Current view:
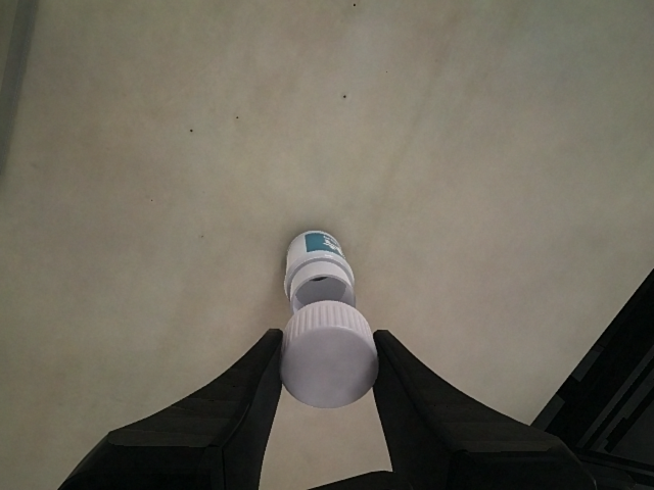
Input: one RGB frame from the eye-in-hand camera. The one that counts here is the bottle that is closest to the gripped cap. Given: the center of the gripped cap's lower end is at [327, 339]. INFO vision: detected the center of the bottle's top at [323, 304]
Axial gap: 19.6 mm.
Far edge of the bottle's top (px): [328, 332]
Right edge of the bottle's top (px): [356, 298]
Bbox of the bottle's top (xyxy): [290, 274, 355, 333]
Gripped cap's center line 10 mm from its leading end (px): [328, 355]
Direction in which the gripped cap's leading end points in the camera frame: [-0.04, -0.28, 0.96]
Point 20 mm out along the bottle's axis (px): [328, 328]
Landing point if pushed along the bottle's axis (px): [322, 314]
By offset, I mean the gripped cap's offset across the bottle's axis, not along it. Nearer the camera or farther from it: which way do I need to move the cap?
Nearer the camera.
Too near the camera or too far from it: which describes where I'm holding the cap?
Too far from it.
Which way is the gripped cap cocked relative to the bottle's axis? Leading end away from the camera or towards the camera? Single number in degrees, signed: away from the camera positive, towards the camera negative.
1
